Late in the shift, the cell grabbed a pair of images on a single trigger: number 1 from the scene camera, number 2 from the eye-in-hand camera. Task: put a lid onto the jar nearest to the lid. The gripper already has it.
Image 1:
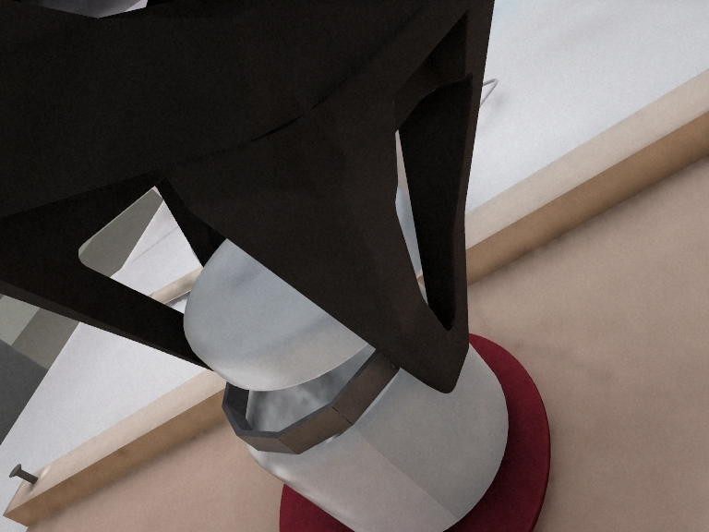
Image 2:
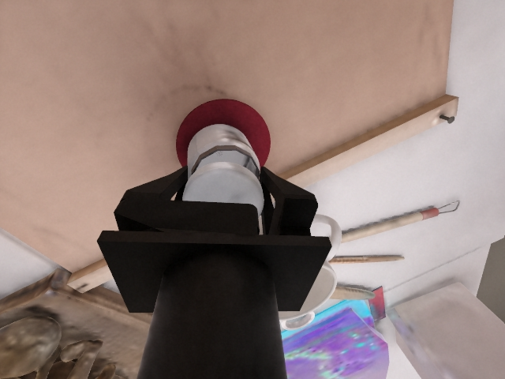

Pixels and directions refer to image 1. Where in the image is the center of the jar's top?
[305, 334]
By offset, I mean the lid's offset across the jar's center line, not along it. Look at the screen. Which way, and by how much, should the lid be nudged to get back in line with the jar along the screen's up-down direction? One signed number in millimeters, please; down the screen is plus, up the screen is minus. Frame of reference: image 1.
+10 mm
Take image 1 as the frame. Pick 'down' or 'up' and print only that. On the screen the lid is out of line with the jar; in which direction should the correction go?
down
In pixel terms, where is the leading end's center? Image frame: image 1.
[310, 281]
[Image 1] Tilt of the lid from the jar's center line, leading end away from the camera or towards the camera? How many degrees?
7.6 degrees away
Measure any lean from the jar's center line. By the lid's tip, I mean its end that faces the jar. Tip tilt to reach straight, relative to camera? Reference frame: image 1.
7.6° toward the camera.
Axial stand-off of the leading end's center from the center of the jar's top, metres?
0.008 m
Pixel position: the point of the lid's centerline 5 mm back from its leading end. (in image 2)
[223, 200]
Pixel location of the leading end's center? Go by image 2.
[224, 197]
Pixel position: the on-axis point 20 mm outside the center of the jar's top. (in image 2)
[230, 194]
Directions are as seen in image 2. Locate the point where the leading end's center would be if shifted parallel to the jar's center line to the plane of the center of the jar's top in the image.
[223, 191]
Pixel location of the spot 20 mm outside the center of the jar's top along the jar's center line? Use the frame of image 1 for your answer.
[249, 282]
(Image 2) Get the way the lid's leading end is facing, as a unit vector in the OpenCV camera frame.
[-0.07, -0.52, 0.85]
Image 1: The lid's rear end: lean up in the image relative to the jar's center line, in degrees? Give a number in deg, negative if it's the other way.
+4.1
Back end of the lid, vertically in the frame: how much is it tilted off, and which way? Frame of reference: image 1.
4.1°, up
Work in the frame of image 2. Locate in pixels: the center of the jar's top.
[226, 180]
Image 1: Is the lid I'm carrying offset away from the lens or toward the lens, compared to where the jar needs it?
It's offset away from the lens.
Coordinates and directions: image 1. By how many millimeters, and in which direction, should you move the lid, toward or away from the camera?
4 mm toward the camera
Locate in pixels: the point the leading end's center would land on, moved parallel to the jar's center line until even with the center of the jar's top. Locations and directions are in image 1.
[329, 300]
